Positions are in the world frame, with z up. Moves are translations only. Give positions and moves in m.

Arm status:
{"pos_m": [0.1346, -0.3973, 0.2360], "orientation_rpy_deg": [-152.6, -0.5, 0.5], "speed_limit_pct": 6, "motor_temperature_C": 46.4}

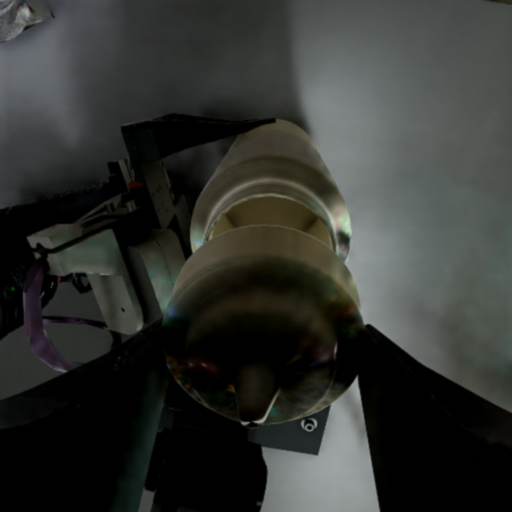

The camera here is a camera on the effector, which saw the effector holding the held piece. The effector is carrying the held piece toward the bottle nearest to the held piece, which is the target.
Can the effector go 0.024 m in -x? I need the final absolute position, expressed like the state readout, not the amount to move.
[0.1106, -0.3973, 0.2360]
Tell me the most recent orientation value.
[-152.6, -0.5, 0.5]
